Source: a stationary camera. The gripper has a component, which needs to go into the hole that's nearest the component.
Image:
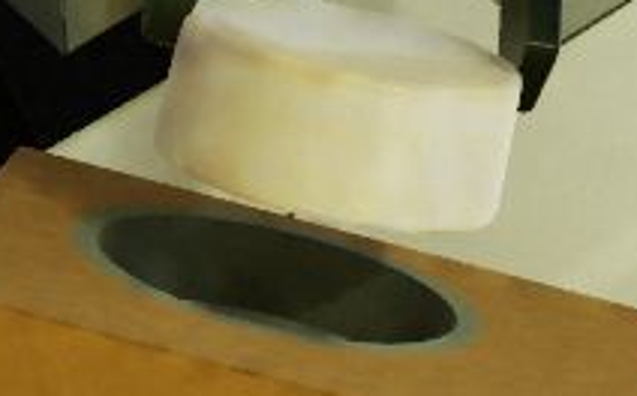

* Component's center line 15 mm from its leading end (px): x=340, y=101
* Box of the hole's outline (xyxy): [96, 214, 456, 343]
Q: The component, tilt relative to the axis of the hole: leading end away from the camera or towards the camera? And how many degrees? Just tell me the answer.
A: 1° towards
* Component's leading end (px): x=322, y=182
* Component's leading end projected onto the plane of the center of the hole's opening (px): x=298, y=279
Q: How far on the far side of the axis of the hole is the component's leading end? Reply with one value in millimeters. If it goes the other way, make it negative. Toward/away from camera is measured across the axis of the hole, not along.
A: 2.7
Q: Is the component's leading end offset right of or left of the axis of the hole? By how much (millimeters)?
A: 3.8 mm right
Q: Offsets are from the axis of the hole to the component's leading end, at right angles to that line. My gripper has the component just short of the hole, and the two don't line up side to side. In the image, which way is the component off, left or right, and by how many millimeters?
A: Right, 3.8 mm
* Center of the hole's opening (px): x=277, y=277
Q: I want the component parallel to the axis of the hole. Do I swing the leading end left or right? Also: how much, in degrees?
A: 1° left
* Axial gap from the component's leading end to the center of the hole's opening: 18.0 mm
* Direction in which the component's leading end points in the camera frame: [-0.21, 0.96, 0.20]
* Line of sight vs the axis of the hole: 75°
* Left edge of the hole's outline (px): x=97, y=233
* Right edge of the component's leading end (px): x=493, y=221
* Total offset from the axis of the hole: 4.6 mm
